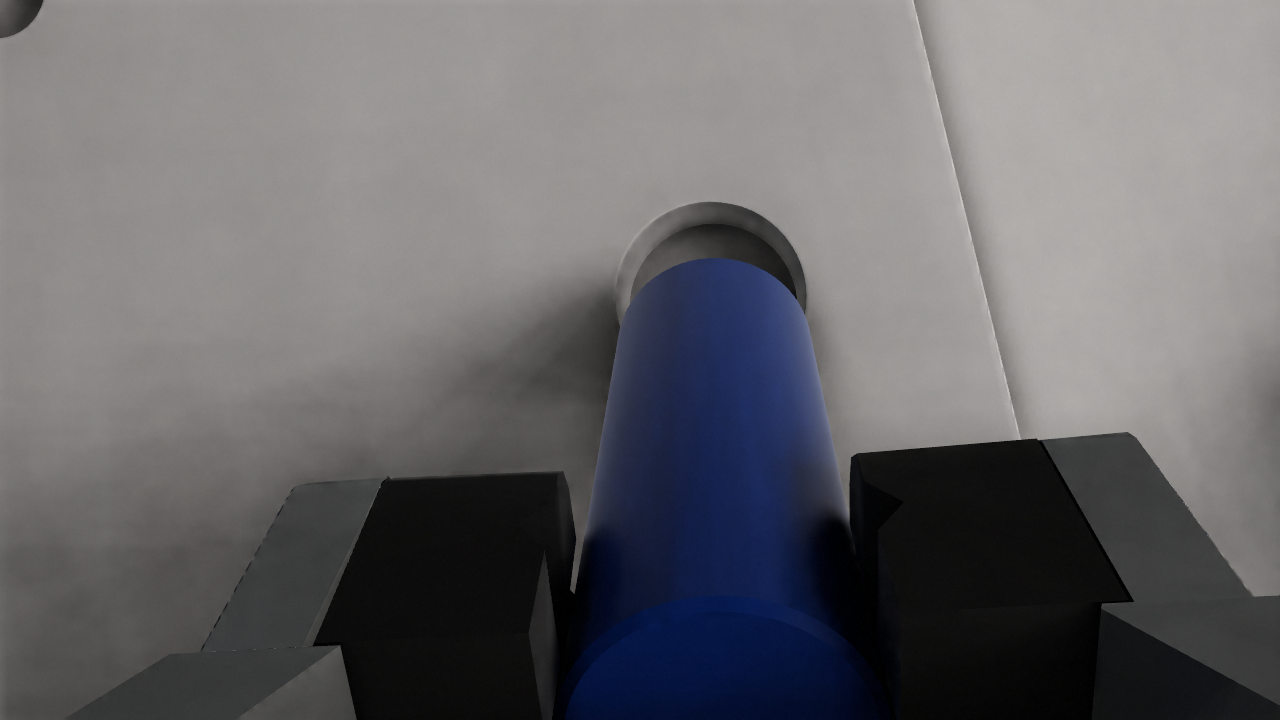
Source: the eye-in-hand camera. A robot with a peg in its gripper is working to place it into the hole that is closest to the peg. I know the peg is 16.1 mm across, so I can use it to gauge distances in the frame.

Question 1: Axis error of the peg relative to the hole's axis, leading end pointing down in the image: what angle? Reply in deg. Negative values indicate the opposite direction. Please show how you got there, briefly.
Leading end at [713, 347]
30 mm back along its center line: [717, 534]
If it were straight, that would be at [705, 328]
The difference has a component of 207.9 px down in the image
At about 16.51 px/mm, that's 207.9 / 16.51 = 12.6 mm
Its rear end leans asin(12.6 / 30) = 25° that way, so its leading end points up in the image
Answer: -25
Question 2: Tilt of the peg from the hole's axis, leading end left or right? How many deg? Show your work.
Leading end at [713, 347]
30 mm back along its center line: [717, 534]
If it were straight, that would be at [705, 328]
The difference has a component of 10.6 px right
At about 16.51 px/mm, that's 10.6 / 16.51 = 0.6 mm
Its rear end leans asin(0.6 / 30) = 1° that way, so its leading end points left
Answer: 1 deg left
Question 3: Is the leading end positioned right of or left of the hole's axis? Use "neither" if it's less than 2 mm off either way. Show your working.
Leading end at [713, 347], hole at [710, 296]
Gap along the axis ≈ 6.3 mm
Pushed straight in, it lands at [715, 350]
Its miss has a component of 4.9 px right
Scale that way ≈ 11.25 px/mm
Offset = 4.9 / 11.25 = 0.4 mm
Answer: neither
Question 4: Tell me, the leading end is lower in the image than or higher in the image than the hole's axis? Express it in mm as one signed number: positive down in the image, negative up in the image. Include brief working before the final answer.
Leading end at [713, 347], hole at [710, 296]
Gap along the axis ≈ 6.3 mm
Pushed straight in, it lands at [715, 350]
Its miss has a component of 53.8 px down in the image
Scale that way ≈ 11.22 px/mm
Offset = 53.8 / 11.22 = 4.8 mm
Answer: +4.8
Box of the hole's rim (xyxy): [616, 202, 805, 391]
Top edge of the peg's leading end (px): [714, 255]
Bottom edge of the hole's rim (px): [710, 391]
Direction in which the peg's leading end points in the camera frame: [0.05, -0.39, 0.92]
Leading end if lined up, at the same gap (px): [708, 290]
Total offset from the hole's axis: 4.8 mm
